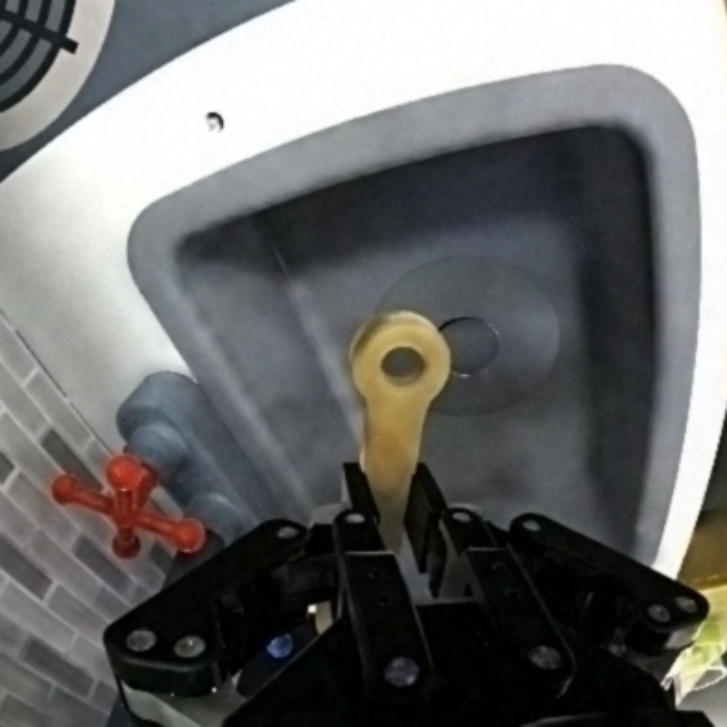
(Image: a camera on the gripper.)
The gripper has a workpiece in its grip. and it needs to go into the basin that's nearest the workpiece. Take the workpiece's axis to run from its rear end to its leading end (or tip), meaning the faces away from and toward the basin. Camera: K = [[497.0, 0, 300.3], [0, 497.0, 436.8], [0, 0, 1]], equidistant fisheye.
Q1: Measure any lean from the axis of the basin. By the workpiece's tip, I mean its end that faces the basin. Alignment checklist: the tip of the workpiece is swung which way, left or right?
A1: left
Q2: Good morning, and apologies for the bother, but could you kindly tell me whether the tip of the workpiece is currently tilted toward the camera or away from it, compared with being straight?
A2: Away
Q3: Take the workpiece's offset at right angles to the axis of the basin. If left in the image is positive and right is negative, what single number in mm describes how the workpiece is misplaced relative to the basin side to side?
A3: +29.8 mm
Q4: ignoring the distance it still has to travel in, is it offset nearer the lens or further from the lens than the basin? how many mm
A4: further from the lens, 9.7 mm
